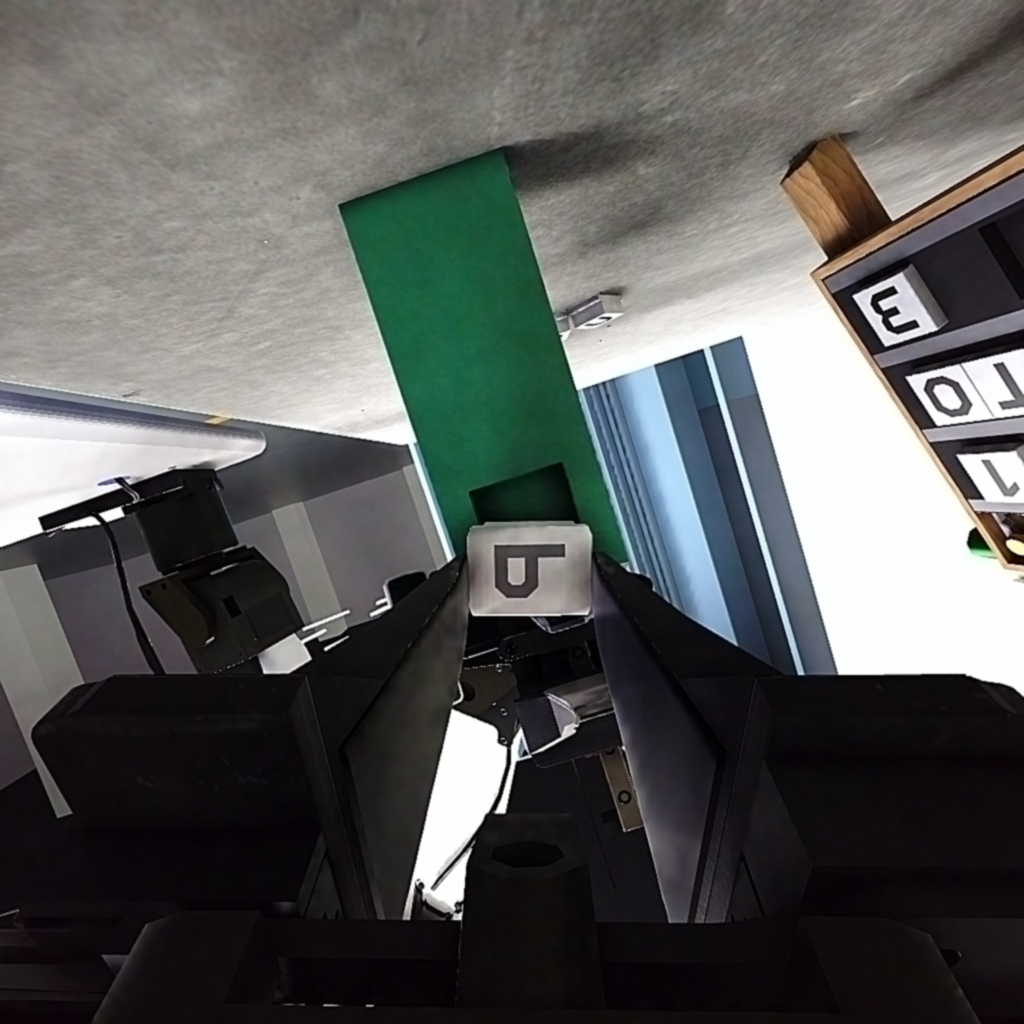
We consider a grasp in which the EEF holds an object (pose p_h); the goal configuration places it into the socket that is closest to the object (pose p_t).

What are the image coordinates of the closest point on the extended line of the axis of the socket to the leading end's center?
[529, 523]
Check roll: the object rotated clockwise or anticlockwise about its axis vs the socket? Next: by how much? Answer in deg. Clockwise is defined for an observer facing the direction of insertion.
Clockwise, 17°
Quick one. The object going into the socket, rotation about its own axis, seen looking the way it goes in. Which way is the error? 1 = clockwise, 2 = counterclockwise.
1
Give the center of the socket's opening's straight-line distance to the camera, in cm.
14.6 cm
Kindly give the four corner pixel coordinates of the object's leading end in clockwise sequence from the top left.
[484, 521], [573, 520], [574, 603], [486, 604]
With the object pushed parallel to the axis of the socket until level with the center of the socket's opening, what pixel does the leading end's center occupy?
[529, 560]
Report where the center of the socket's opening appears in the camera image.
[529, 521]
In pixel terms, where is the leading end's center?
[529, 563]
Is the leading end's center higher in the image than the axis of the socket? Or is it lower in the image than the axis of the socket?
Lower
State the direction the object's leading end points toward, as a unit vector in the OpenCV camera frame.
[0.03, -0.09, 1.00]
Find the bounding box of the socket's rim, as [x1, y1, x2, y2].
[468, 461, 591, 580]
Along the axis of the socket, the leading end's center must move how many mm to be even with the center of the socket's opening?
Unclear when looking along the axis: about 2 to 17 mm. A look from the side would help.
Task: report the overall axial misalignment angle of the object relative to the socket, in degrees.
1°
